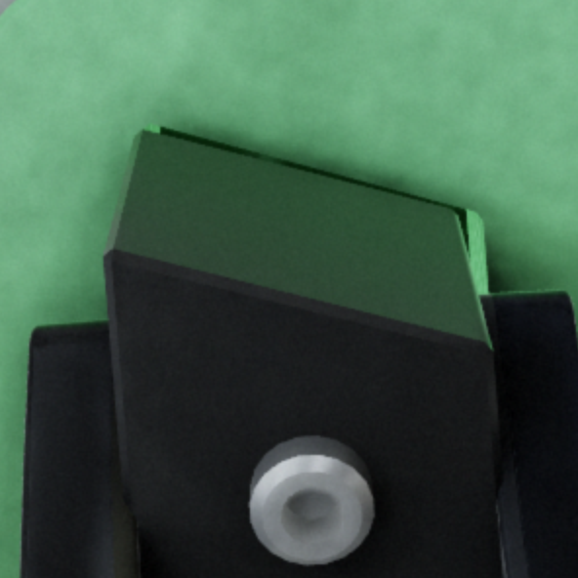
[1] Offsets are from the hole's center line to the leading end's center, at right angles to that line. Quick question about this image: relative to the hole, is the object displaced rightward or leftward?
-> It's displaced leftward.
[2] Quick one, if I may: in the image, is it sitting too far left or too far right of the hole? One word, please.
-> left
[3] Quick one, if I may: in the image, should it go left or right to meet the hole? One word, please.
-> right
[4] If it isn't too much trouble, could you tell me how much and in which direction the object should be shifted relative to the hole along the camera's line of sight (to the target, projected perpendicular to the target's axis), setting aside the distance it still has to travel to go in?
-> 3 mm away from the camera
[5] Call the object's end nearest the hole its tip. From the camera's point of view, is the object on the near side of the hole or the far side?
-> The near side.
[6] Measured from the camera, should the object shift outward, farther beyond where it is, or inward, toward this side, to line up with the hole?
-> Outward
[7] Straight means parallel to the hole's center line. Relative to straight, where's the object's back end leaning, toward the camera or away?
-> It's leaning away from the camera.
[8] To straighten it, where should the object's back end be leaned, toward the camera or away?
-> It should be leaned toward the camera.
